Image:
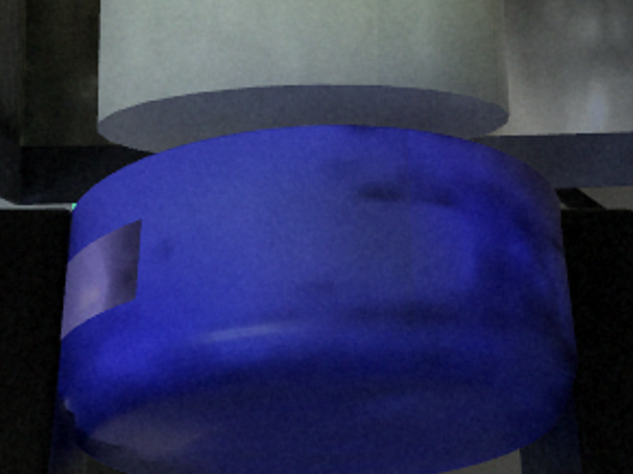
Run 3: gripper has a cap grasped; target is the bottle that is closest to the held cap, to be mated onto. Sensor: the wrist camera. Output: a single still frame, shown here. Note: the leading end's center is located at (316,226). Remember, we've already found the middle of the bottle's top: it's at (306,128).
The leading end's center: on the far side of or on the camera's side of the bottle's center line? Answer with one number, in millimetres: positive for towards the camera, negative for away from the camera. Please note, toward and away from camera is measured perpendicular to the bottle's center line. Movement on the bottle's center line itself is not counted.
+7
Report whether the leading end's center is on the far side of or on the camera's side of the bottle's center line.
Camera's side
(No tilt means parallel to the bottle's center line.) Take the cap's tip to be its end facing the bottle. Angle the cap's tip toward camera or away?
toward
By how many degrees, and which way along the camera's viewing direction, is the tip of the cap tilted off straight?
17° away from the camera
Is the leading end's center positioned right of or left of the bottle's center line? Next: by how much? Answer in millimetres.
Right, 1 mm
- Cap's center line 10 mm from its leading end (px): (319,345)
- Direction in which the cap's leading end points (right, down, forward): [-0.06, -0.86, 0.51]
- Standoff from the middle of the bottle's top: 9 mm
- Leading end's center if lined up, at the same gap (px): (308,235)
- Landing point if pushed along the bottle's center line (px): (314,113)
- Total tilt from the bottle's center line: 17°
